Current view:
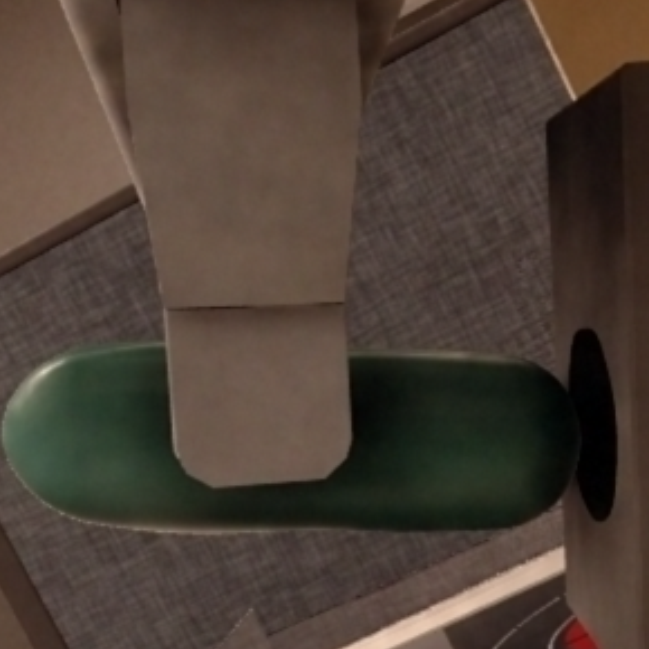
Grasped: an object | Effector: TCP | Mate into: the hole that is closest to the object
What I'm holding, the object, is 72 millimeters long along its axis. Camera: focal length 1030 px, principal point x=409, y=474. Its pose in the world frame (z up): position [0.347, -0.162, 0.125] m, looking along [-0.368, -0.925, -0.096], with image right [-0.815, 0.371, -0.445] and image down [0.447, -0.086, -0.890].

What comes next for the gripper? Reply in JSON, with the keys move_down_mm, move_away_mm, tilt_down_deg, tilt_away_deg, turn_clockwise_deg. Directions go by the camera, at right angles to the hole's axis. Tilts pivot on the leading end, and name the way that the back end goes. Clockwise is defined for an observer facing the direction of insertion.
{"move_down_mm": -2.4, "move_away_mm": -4.3, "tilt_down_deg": 5, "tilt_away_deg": 6, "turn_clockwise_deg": 0}
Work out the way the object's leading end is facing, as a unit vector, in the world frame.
[-0.86, 0.21, -0.46]
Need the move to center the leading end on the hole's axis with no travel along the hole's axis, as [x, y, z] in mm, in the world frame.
[0.6, 4.2, 2.4]
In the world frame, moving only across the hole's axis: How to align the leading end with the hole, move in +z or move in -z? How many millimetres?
+z, 2.4 mm
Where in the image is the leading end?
x=576, y=441
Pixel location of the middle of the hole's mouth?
x=590, y=422
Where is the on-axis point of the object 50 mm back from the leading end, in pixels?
x=190, y=436
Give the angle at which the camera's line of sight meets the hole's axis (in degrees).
77 degrees
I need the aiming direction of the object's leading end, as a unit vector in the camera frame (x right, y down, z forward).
[0.99, 0.01, 0.16]
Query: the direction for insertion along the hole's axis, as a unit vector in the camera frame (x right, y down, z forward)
[0.99, -0.08, 0.06]
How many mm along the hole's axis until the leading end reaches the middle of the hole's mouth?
1.1 mm
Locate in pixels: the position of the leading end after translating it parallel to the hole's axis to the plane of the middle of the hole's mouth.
x=584, y=440
